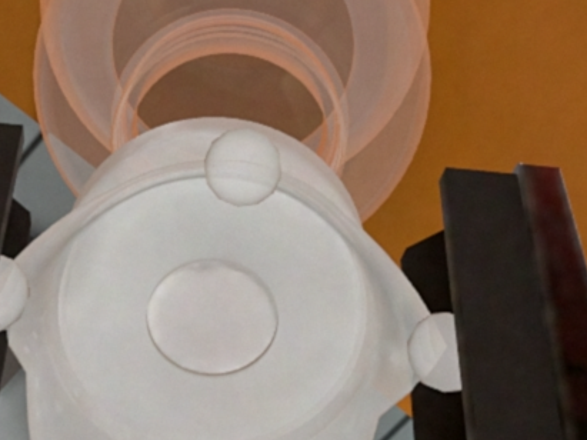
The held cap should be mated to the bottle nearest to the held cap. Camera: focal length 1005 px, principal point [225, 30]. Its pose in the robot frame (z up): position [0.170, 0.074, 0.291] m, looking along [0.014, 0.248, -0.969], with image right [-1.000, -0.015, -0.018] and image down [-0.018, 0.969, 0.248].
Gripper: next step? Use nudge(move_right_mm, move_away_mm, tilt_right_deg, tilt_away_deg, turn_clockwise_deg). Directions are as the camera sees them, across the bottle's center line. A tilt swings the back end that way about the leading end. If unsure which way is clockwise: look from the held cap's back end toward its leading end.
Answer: nudge(1.0, -2.7, -1, 1, 0)
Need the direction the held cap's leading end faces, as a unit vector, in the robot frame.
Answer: [0.01, 0.02, -1.00]
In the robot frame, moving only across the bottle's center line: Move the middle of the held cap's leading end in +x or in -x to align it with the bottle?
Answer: -x
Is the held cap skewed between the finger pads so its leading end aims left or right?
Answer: Right
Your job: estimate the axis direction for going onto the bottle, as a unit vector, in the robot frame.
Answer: [0.00, 0.00, -1.00]
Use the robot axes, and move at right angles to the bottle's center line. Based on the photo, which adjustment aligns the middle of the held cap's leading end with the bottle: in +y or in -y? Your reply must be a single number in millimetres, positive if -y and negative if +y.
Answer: +2.7
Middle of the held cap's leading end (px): [214, 260]
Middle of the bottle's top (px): [227, 150]
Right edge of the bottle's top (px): [343, 156]
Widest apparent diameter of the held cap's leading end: 301 px
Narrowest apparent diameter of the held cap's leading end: 276 px
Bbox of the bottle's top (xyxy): [112, 41, 342, 255]
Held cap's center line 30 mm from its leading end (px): [209, 397]
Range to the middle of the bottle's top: 16.0 cm
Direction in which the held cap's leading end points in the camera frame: [0.01, -0.23, 0.97]
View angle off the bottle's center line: 21.2 degrees
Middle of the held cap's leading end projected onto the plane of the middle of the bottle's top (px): [220, 166]
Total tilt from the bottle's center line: 1.3 degrees
